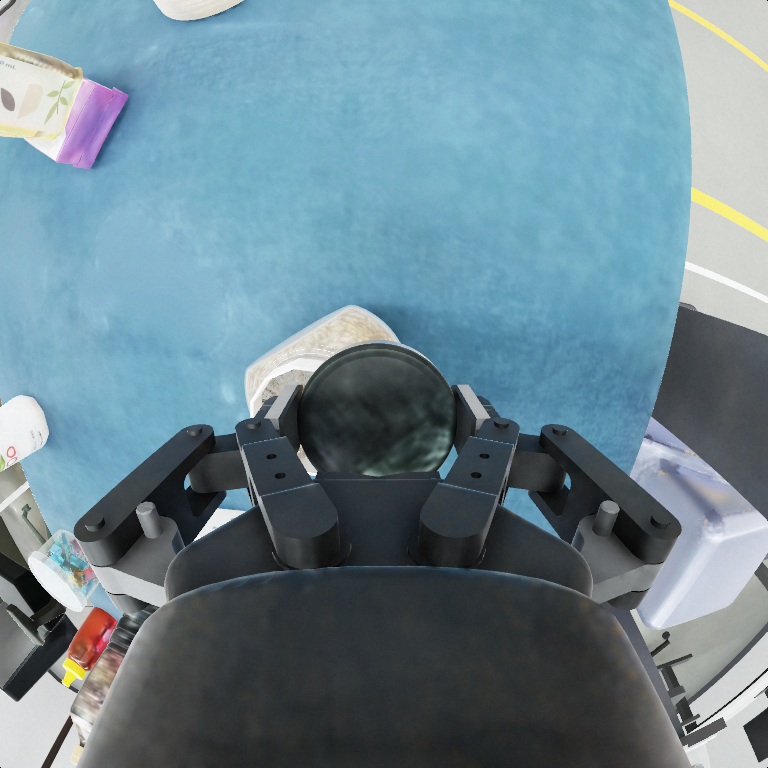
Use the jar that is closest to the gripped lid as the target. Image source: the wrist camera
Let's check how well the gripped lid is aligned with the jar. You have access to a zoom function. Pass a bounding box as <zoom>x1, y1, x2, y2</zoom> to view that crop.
<zoom>120, 180, 580, 640</zoom>
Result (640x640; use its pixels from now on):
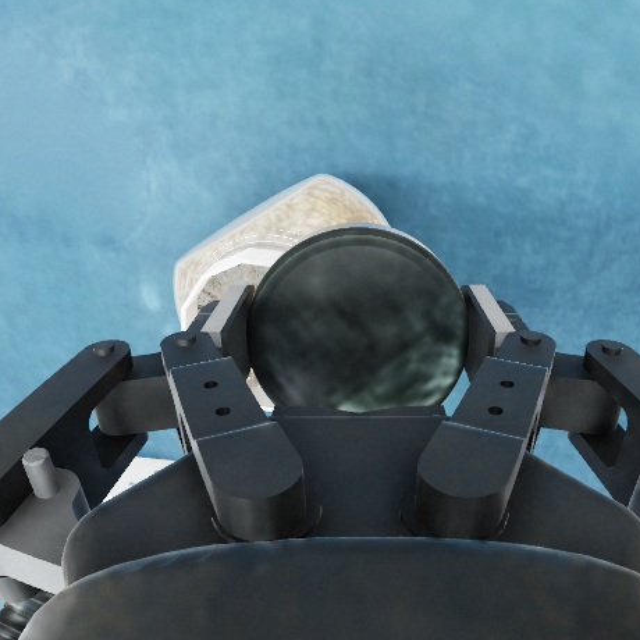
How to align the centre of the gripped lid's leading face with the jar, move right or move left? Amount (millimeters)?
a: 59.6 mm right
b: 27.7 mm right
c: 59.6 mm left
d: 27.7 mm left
d
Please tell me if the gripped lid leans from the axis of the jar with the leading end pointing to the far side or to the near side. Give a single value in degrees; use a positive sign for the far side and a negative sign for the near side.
8.6
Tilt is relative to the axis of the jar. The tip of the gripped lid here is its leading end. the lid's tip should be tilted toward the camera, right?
yes
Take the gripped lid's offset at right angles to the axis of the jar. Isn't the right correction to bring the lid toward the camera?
No
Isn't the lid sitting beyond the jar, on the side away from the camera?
No
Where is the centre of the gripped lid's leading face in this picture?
[357, 326]
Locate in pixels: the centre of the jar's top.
[259, 341]
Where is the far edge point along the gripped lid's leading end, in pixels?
[324, 414]
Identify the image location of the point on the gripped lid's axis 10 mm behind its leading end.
[357, 336]
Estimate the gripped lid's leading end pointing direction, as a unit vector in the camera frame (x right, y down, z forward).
[-0.02, -0.22, 0.98]
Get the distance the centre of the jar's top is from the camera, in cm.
17.2 cm
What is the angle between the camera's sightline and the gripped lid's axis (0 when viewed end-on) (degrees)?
17.2
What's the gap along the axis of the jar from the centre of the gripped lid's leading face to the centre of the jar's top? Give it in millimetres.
6.2 mm
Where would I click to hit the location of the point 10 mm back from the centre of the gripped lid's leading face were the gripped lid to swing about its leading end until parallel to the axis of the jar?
[355, 340]
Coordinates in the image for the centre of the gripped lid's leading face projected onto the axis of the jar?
[254, 349]
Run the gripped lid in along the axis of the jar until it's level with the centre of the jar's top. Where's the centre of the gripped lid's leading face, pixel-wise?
[358, 317]
